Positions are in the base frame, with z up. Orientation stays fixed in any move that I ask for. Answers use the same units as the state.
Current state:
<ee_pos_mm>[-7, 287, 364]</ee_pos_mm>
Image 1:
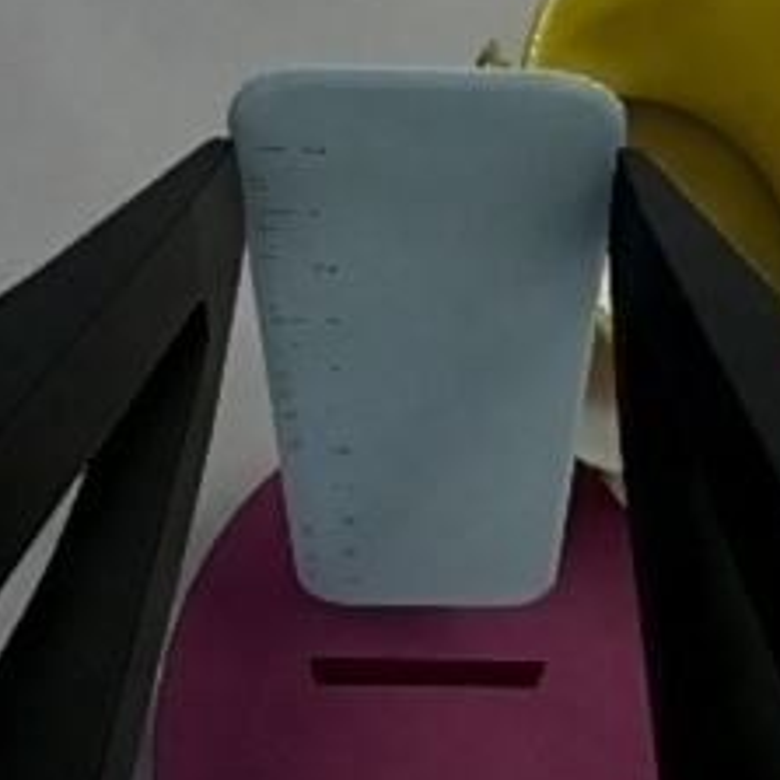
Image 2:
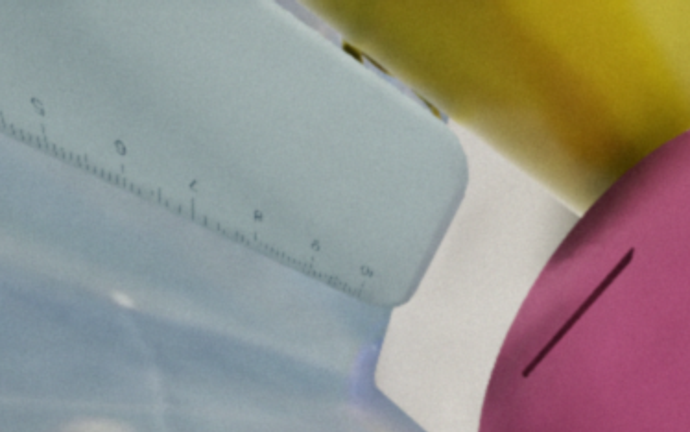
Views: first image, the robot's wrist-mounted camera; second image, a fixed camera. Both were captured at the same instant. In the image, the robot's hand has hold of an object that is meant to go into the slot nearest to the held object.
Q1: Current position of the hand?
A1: [-7, 287, 364]
